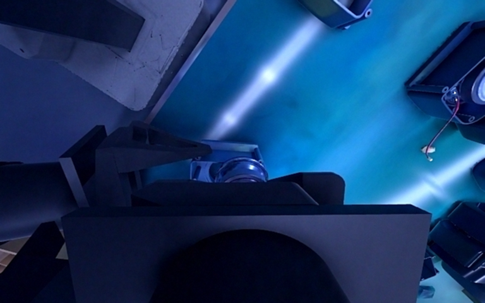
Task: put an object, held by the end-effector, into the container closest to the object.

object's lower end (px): (241, 179)
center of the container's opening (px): (227, 185)
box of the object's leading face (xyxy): [215, 156, 267, 199]
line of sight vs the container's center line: 38°
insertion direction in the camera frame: [-0.07, -0.44, 0.90]
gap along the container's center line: 12 mm
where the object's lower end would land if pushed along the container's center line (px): (240, 172)
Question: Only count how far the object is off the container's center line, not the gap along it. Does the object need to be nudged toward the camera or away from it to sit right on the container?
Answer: Away from it
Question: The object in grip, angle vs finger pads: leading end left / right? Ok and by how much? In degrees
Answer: Unclear from this view: probably between 27° left and 26° right. A closer look or another angle would help.
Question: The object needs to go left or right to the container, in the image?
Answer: Left
